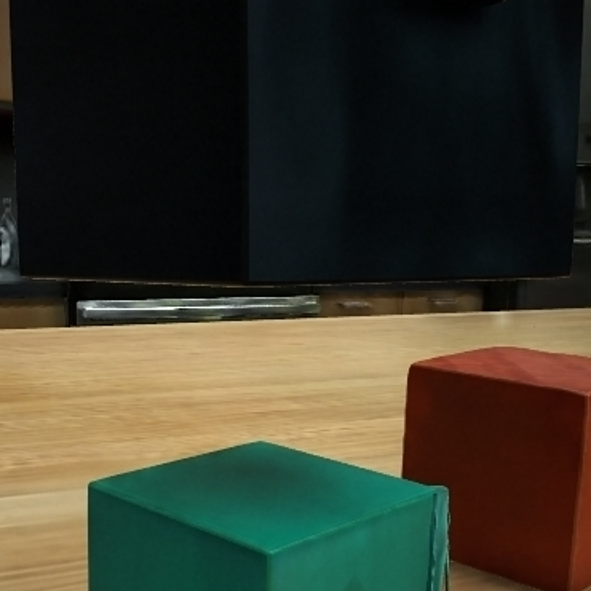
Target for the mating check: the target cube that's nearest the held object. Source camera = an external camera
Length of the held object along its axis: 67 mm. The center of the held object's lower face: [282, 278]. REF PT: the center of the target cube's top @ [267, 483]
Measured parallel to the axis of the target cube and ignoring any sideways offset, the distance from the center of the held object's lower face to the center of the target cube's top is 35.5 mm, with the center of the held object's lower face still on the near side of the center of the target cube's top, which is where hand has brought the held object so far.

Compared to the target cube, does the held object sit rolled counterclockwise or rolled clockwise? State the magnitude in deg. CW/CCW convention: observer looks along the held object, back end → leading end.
clockwise, 8°
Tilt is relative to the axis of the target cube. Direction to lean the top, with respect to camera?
Toward the camera.
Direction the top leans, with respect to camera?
Away from the camera.
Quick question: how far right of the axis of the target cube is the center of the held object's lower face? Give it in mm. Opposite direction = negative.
1.6
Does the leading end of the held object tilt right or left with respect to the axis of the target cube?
right
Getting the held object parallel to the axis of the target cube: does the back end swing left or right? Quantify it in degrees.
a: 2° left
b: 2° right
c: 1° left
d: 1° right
b
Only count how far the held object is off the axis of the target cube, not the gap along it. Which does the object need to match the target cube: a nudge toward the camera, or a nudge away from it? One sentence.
It needs a nudge toward the camera.
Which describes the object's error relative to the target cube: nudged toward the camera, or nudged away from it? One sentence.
It's nudged away from the camera.
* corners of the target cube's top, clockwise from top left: [83, 480], [264, 437], [450, 487], [270, 553]
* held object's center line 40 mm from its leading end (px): [283, 30]
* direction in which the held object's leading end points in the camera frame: [0.01, 0.99, 0.14]
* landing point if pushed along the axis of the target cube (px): [276, 481]
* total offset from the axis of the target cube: 2.4 mm
